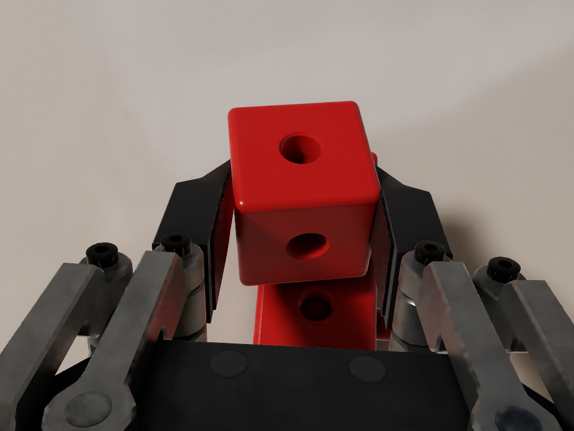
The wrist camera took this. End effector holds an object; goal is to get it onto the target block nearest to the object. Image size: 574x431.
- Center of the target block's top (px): (320, 246)
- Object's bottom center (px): (296, 233)
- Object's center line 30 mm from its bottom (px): (300, 161)
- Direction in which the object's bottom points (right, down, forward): [-0.02, 0.63, 0.78]
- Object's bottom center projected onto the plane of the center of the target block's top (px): (296, 243)
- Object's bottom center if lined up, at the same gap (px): (321, 236)
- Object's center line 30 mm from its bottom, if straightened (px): (297, 185)
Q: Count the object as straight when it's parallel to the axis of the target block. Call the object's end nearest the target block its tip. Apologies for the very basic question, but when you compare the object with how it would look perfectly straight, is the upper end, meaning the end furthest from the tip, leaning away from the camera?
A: Yes
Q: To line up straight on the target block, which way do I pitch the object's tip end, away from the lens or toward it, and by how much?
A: Away from the lens, 14°
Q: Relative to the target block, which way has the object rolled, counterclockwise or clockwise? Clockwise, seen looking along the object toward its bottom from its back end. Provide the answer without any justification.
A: Counterclockwise
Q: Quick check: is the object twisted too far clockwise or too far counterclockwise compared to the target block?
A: counterclockwise
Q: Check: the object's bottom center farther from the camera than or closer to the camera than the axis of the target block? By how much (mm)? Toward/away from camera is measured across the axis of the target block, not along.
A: Farther, 0.5 mm
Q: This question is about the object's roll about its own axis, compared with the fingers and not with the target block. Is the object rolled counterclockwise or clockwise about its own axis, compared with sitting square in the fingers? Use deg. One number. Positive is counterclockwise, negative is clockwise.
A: +8
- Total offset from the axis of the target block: 7.1 mm
